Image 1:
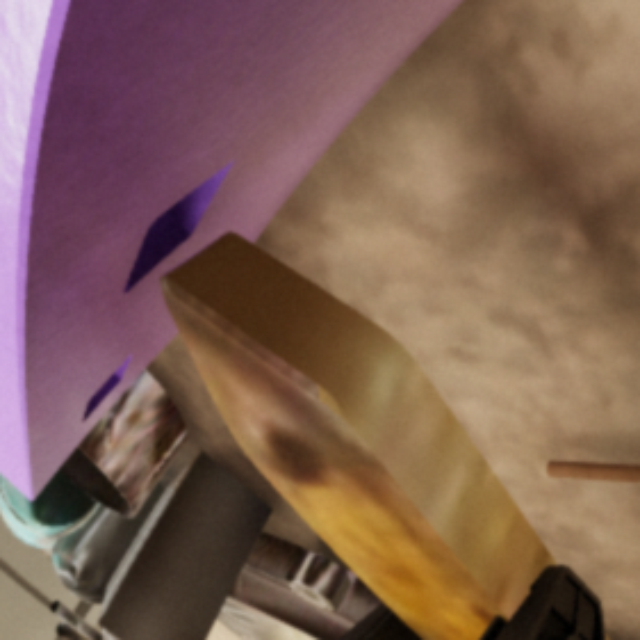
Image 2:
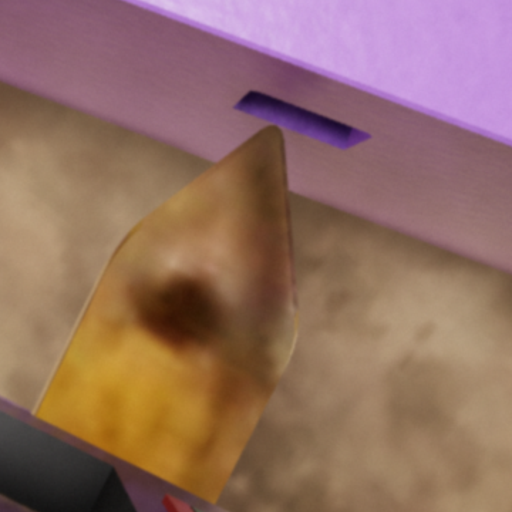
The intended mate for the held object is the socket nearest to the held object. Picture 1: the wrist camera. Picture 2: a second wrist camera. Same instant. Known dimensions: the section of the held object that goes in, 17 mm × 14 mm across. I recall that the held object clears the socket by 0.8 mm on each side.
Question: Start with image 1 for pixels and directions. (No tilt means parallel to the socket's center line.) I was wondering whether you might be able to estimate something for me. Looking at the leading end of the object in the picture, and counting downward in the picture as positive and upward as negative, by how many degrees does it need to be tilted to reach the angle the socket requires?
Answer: +9°
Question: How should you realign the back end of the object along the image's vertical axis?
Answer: Tilt it up
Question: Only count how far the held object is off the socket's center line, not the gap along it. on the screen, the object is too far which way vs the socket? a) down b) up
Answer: a
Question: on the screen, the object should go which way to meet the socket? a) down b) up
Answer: b
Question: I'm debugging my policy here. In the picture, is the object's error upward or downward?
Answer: Downward
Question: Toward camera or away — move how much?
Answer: 4 mm toward the camera.
